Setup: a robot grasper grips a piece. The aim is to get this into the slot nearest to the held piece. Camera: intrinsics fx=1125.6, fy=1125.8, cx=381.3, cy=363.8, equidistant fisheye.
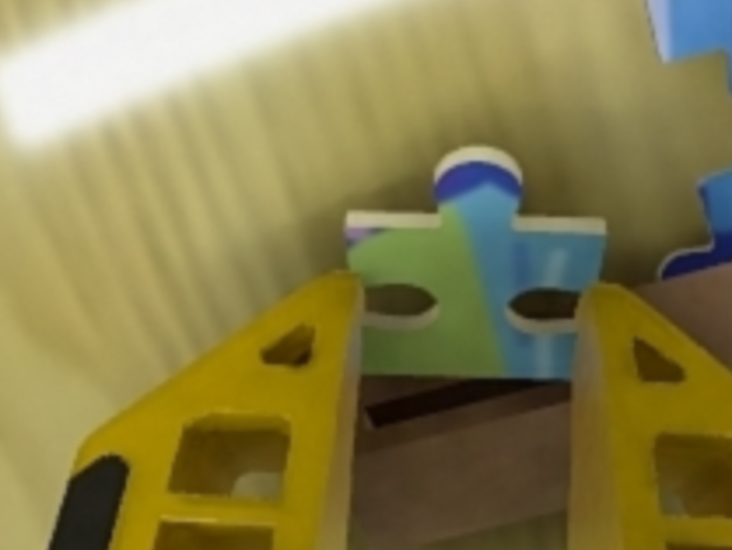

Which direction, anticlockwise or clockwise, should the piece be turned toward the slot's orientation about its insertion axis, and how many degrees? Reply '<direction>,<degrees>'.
anticlockwise,11
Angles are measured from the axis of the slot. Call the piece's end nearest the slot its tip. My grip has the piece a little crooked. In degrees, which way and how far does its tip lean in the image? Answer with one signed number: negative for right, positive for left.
12°
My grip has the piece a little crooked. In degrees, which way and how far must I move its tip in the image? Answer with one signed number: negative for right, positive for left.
-12°
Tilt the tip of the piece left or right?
Right
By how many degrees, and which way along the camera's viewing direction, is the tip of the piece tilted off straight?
4° away from the camera
